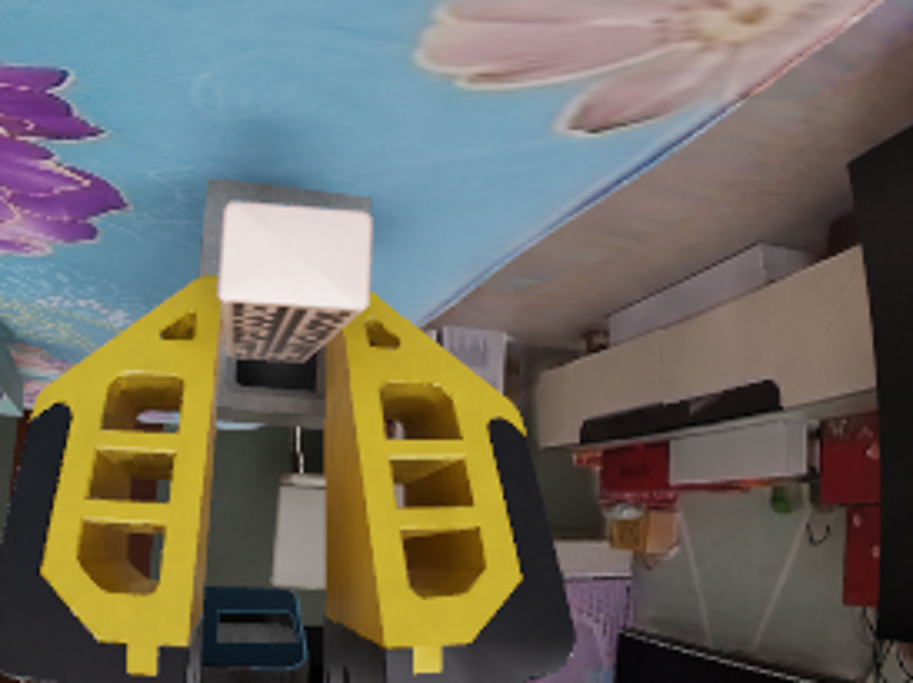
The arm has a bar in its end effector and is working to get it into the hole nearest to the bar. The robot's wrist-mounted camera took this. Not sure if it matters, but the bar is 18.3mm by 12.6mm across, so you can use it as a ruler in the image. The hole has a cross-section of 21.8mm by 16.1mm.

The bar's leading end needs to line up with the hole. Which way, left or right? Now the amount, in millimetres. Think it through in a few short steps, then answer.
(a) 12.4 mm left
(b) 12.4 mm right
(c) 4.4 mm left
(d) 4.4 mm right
Leading end at (266, 332), hole at (284, 354)
Gap along the axis ≈ 5.2 mm
Pushed straight in, it lands at (265, 337)
Its miss has a component of 19.1 px left
Scale that way ≈ 4.35 px/mm
Offset = 19.1 / 4.35 = 4.4 mm
Answer: d
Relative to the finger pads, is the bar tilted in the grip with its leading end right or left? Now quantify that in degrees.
0°
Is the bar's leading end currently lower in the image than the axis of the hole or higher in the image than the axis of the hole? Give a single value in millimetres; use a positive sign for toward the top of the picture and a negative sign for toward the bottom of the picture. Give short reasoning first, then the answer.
Leading end at (266, 332), hole at (284, 354)
Gap along the axis ≈ 5.2 mm
Pushed straight in, it lands at (265, 337)
Its miss has a component of 17.0 px toward the top of the picture
Scale that way ≈ 4.28 px/mm
Offset = 17.0 / 4.28 = 4.0 mm
Answer: 4.0
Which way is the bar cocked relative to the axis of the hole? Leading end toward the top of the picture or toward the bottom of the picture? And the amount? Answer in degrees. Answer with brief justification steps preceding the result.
Leading end at (266, 332)
50 mm back along its center line: (280, 295)
If it were straight, that would be at (285, 269)
The difference has a component of 26.4 px toward the bottom of the picture
At about 6.06 px/mm, that's 26.4 / 6.06 = 4.4 mm
Its tail end leans asin(4.4 / 50) = 5° that way, so its leading end points toward the top of the picture
Answer: up, 5°
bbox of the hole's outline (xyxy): [234, 316, 333, 392]
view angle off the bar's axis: 7°
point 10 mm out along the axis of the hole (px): (288, 346)
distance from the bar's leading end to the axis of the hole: 5.9 mm
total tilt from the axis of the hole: 5°
